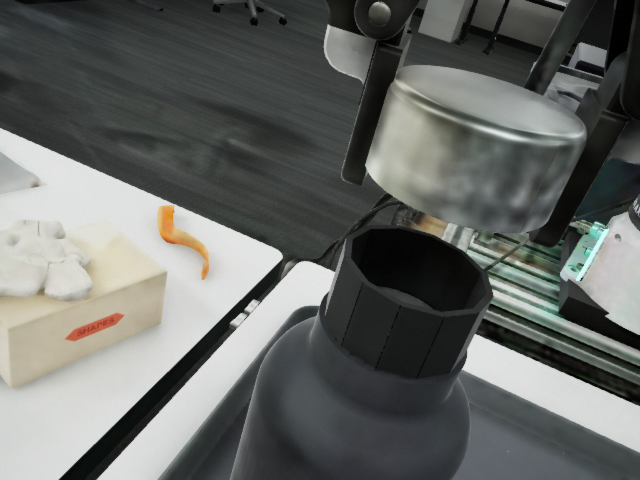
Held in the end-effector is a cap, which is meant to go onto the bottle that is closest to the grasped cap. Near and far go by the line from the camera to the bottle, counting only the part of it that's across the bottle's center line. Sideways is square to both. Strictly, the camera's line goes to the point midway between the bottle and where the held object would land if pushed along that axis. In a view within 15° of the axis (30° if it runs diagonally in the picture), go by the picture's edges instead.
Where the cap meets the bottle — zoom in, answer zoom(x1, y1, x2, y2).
zoom(250, 0, 630, 380)
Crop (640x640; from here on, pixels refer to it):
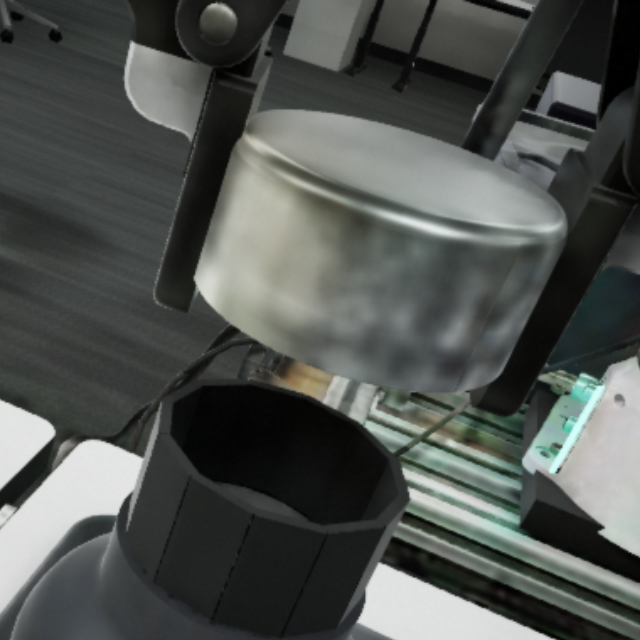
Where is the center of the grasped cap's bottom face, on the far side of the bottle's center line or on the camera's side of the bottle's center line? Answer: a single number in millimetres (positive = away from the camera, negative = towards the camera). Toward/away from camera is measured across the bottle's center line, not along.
+4
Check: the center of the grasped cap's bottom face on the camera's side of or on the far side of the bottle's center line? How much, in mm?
4 mm to the far side
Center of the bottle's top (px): (284,447)
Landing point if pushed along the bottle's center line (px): (294,438)
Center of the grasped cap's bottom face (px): (346,308)
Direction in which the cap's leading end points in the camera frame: [-0.21, 0.83, 0.51]
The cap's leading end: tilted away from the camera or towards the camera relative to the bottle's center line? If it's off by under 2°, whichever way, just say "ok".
ok
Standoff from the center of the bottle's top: 25 mm
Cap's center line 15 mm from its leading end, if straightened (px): (382,220)
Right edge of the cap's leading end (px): (504,362)
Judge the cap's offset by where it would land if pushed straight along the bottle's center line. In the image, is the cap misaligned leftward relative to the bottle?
No
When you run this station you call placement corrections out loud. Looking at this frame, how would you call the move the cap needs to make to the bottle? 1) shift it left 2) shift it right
1
